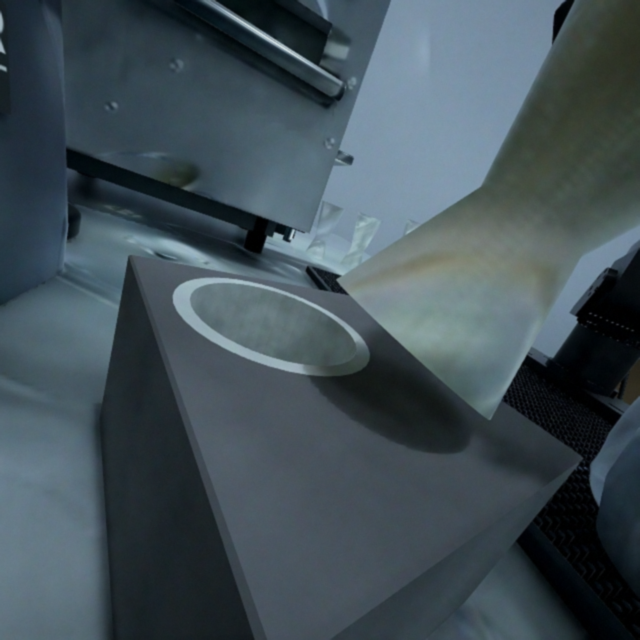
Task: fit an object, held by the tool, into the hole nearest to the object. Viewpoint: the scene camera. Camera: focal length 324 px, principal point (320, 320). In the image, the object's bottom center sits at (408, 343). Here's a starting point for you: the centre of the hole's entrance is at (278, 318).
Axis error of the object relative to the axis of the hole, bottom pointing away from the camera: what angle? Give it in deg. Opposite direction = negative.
-10

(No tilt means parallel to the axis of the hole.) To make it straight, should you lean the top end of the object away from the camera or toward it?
toward

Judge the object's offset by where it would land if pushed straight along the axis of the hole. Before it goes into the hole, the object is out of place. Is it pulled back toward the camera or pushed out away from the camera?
Pulled back

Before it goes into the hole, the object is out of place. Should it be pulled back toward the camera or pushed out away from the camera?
Pushed out

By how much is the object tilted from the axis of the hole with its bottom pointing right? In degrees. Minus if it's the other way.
-19

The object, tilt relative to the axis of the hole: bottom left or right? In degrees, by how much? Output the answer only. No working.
left, 19 degrees

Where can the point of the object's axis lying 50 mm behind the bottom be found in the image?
(582, 165)

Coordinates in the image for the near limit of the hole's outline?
(245, 347)

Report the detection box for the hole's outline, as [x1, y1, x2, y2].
[190, 282, 356, 365]

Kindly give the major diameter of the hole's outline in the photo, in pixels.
174 px

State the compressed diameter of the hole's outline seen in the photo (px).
63 px

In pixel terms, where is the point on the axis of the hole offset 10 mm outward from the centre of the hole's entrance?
(290, 285)

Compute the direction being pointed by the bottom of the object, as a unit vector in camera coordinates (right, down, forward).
[-0.66, 0.73, 0.17]

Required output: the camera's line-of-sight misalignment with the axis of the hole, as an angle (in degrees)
69 degrees

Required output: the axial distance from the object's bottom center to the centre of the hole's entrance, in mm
11.9 mm

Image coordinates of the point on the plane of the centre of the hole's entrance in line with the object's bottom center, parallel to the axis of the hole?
(386, 386)
